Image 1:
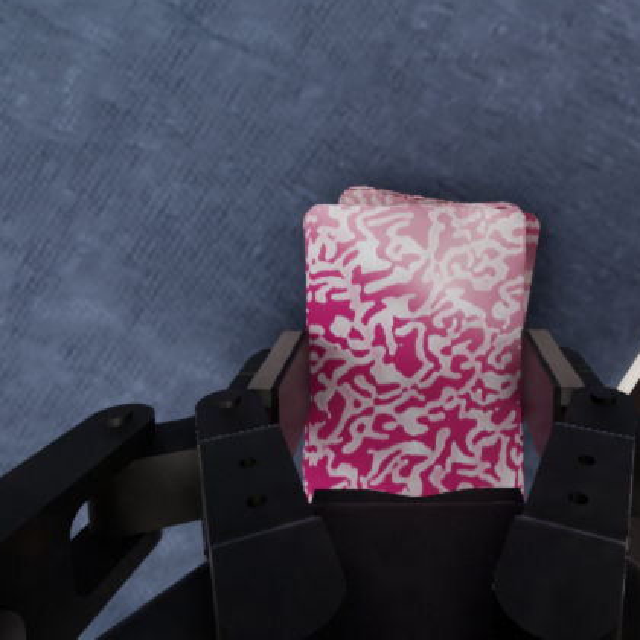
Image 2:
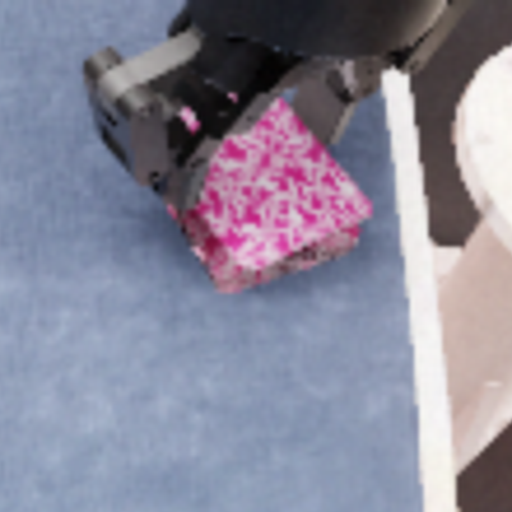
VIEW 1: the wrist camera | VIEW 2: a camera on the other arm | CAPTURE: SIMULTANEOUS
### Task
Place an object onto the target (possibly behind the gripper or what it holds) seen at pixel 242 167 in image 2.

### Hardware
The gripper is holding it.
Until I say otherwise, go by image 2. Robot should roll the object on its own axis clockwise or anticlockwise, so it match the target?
clockwise
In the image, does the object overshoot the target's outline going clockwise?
No.
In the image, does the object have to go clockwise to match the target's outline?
Yes.
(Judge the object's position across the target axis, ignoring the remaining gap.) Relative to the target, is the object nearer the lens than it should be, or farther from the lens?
Nearer
